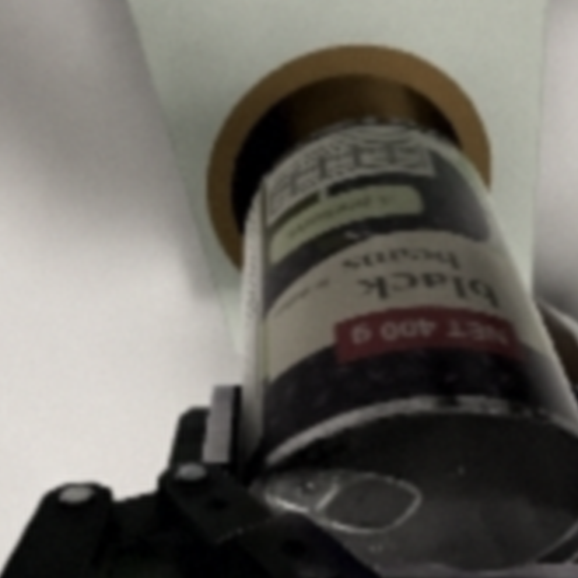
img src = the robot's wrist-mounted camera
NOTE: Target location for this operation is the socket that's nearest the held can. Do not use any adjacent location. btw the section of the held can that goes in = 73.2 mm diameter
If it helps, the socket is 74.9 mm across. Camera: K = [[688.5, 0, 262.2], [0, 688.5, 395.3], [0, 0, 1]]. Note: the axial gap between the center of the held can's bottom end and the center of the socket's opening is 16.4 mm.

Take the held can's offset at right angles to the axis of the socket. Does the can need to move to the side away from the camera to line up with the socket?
No

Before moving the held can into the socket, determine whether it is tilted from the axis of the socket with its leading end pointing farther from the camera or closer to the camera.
Closer

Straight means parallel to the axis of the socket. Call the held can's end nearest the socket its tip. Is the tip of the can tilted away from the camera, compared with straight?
No

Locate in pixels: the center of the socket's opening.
(347, 196)

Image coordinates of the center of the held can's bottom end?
(363, 230)

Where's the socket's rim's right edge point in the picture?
(465, 170)

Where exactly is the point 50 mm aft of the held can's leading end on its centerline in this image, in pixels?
(383, 341)

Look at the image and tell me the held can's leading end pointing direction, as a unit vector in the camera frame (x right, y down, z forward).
[-0.01, -0.73, 0.68]

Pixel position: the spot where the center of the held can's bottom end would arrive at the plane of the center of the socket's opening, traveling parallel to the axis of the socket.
(359, 205)

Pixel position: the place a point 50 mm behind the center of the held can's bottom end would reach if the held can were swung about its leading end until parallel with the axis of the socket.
(381, 328)
